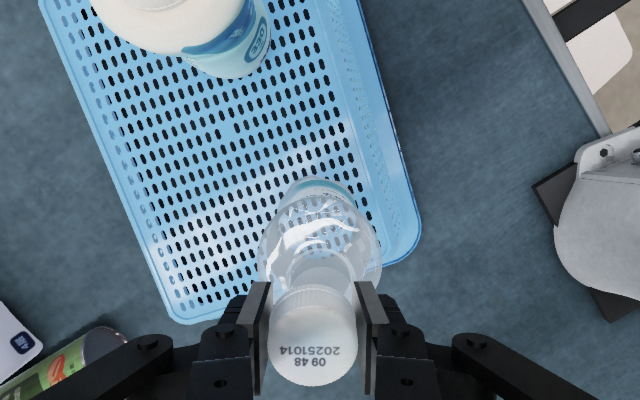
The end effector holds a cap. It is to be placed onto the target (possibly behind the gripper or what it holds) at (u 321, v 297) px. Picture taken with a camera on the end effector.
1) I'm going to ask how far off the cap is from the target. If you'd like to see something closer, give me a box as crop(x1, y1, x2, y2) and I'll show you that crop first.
crop(250, 240, 410, 400)
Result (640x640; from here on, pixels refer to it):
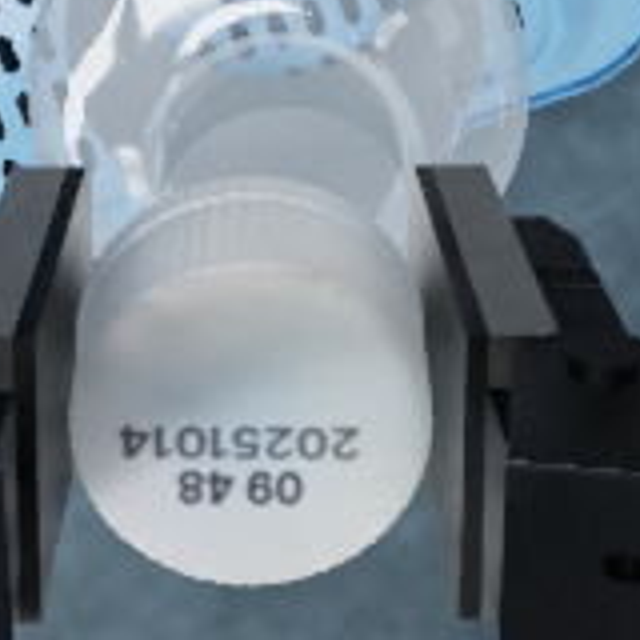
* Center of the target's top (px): [285, 231]
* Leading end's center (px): [251, 335]
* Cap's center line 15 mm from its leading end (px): [251, 436]
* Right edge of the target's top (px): [416, 228]
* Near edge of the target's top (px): [282, 106]
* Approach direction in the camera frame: [-0.02, -0.18, 0.98]
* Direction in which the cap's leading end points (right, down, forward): [-0.01, -0.24, 0.97]
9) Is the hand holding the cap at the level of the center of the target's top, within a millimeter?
No
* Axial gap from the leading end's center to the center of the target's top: 14.6 mm
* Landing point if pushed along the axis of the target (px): [251, 264]
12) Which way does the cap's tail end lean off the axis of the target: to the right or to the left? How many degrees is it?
0 deg
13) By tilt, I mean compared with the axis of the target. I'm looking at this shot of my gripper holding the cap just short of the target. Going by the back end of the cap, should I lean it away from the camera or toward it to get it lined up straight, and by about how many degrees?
Toward the camera, 4°
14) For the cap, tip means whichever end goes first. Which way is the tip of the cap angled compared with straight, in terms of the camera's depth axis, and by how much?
Toward the camera, 4°
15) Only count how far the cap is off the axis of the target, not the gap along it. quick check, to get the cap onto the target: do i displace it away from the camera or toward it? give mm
toward the camera, 3.2 mm
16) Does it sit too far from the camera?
Yes.
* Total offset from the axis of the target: 4.6 mm
